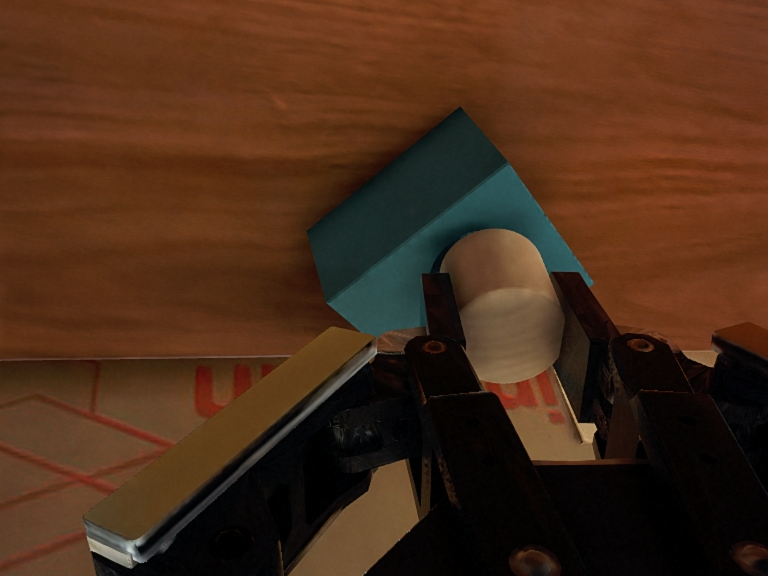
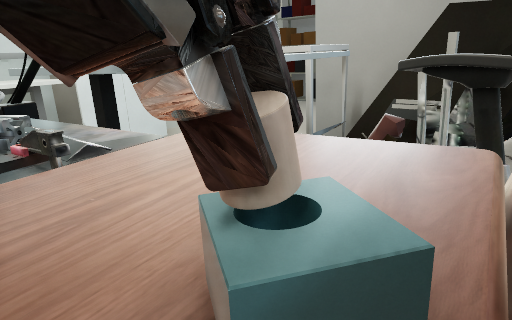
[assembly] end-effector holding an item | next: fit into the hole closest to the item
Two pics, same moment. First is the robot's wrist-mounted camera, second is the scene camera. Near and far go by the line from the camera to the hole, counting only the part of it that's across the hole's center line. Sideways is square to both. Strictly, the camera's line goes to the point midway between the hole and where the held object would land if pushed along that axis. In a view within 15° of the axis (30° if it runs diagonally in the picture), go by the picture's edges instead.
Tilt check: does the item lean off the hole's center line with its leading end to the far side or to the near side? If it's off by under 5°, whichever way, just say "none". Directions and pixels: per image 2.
Far side
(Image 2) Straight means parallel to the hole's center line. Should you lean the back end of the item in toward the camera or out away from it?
away
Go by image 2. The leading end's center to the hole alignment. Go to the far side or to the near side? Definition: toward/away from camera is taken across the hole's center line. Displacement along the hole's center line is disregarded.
Near side
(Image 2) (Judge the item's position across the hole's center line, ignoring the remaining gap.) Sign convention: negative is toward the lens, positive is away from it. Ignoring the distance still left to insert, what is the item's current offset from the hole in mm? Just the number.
2.0
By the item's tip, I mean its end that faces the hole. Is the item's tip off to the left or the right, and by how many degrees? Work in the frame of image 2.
The right, 9°
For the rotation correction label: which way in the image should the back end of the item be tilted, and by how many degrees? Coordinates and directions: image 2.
Right, 9°
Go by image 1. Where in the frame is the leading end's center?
(491,273)
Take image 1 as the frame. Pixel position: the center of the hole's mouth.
(478,273)
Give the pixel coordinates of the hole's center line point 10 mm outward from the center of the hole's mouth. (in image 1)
(491,293)
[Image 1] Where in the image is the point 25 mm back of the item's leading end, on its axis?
(505,327)
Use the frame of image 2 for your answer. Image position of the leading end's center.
(260,185)
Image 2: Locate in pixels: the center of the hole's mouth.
(277,209)
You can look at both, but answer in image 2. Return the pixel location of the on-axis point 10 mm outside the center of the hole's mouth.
(276,182)
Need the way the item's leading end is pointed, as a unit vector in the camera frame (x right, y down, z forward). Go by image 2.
[0.21, 0.87, 0.45]
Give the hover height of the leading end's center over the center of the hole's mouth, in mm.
8.3 mm
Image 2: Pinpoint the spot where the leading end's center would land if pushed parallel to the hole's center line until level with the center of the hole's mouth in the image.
(261,207)
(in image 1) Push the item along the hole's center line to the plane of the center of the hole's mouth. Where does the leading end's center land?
(480,257)
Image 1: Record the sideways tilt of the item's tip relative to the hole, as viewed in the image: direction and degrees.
Right, 9°
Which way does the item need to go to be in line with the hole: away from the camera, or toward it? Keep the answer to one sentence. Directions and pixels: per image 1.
It needs to go away from the camera.
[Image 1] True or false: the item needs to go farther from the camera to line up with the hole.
True
